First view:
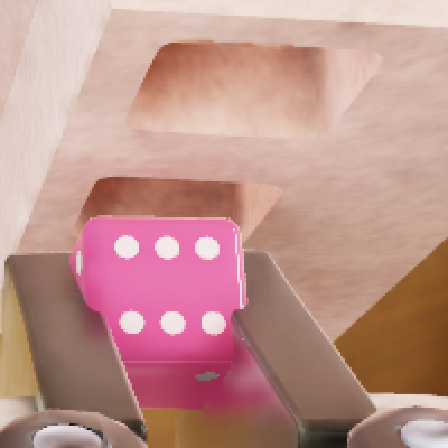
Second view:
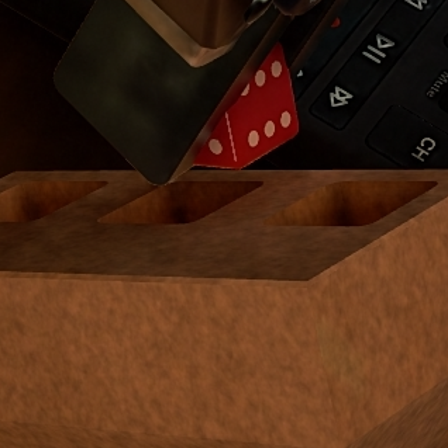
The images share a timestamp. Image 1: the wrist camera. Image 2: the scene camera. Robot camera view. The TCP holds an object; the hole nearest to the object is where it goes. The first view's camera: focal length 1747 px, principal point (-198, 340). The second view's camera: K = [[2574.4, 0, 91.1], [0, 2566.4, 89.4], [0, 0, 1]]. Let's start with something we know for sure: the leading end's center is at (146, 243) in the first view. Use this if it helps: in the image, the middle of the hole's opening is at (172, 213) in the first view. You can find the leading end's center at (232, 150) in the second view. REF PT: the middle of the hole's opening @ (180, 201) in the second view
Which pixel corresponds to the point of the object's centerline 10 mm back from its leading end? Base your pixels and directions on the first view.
(154, 345)
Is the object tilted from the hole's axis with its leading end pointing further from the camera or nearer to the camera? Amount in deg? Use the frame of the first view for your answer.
Further, 4°
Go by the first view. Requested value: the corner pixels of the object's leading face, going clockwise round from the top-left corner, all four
(84, 209), (243, 211), (203, 273), (57, 271)
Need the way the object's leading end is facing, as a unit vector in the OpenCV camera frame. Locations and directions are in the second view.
[0.19, 0.94, 0.29]
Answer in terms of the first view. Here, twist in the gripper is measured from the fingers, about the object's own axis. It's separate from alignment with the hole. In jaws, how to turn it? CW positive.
-2°
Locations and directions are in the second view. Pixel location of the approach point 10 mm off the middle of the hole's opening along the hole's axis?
(165, 130)
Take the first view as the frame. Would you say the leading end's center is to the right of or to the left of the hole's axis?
Left
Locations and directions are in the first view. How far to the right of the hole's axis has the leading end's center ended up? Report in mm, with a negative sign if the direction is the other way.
-2.4
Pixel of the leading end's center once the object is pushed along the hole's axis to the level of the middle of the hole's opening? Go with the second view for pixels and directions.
(241, 192)
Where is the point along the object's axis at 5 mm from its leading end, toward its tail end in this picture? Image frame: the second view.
(225, 115)
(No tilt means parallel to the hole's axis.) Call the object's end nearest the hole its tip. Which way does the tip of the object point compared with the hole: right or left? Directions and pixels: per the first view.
Left
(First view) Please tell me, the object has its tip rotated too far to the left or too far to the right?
Too far to the left.
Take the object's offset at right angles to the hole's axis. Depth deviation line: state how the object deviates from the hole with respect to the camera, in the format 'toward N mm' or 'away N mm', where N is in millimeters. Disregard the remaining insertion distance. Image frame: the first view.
toward 7.9 mm
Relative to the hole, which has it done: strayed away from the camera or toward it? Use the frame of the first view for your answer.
toward
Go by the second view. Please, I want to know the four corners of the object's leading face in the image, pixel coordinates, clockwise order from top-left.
(158, 166), (222, 128), (305, 135), (241, 174)
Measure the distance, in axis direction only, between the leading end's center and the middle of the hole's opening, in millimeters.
5.8 mm
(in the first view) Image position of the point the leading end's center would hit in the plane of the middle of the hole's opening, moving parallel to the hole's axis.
(146, 183)
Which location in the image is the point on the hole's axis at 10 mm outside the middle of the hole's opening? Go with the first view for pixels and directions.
(173, 312)
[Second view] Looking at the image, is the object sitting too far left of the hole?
No
